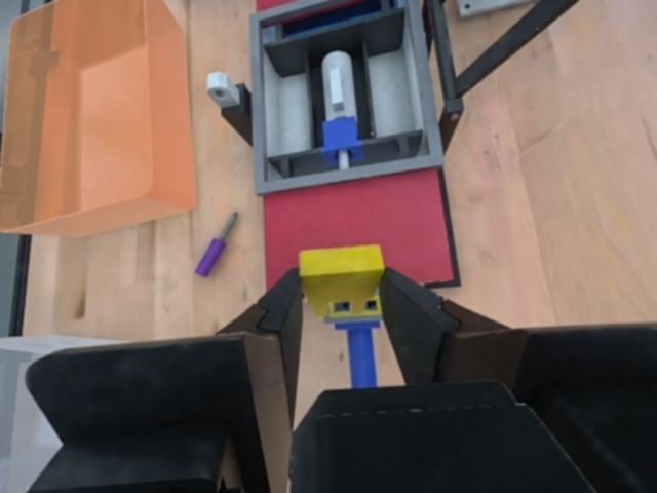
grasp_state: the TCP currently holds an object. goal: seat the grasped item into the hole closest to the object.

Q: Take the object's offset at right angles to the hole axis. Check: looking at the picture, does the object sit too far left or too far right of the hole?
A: Too far left
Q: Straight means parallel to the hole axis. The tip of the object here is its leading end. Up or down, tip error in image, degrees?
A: Down 23°
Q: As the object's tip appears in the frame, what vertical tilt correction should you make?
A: Tip tilted up
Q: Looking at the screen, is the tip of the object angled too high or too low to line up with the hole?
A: Too low
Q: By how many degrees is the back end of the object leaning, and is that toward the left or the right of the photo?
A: 10°, toward the right.
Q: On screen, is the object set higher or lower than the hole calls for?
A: lower
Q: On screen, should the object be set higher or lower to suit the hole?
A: higher
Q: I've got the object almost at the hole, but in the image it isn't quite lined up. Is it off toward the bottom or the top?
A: bottom
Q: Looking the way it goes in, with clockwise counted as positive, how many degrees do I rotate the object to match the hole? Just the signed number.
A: +3
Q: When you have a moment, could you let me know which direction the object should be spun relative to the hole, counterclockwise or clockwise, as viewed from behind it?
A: Clockwise
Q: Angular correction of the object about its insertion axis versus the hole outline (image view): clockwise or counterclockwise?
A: clockwise
